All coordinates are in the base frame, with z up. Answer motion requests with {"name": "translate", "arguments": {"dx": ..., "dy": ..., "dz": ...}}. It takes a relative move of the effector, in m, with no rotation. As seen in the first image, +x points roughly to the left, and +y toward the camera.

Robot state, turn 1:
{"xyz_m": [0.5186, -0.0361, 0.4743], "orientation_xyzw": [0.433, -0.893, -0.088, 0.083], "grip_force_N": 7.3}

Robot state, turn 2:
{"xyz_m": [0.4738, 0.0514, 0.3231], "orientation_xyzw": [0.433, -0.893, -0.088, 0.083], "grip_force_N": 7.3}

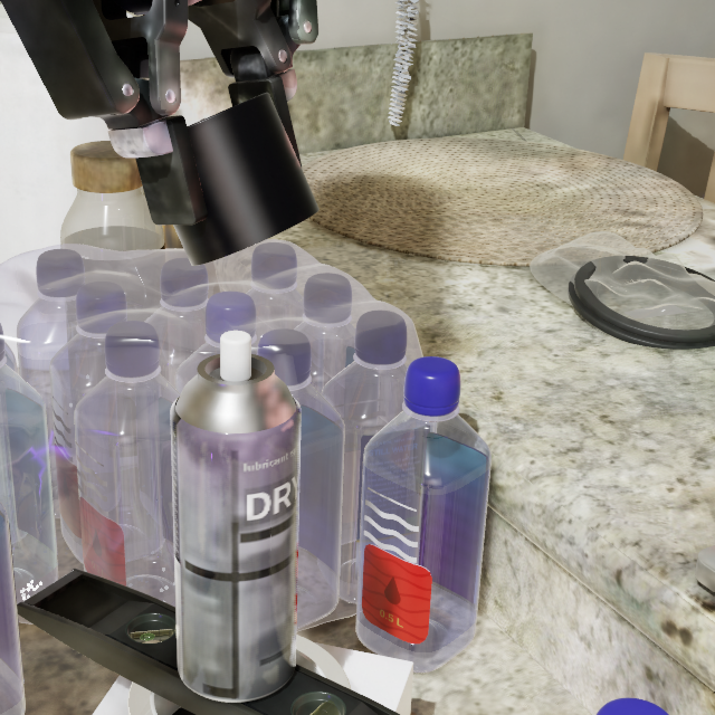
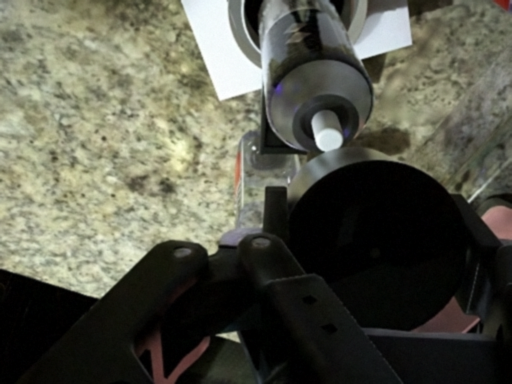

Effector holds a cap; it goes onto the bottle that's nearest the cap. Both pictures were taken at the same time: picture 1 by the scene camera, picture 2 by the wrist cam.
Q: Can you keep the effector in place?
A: {"name": "translate", "arguments": {"dx": 0.0000, "dy": 0.0000, "dz": 0.0000}}
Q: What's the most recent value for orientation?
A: [0.433, -0.893, -0.088, 0.083]
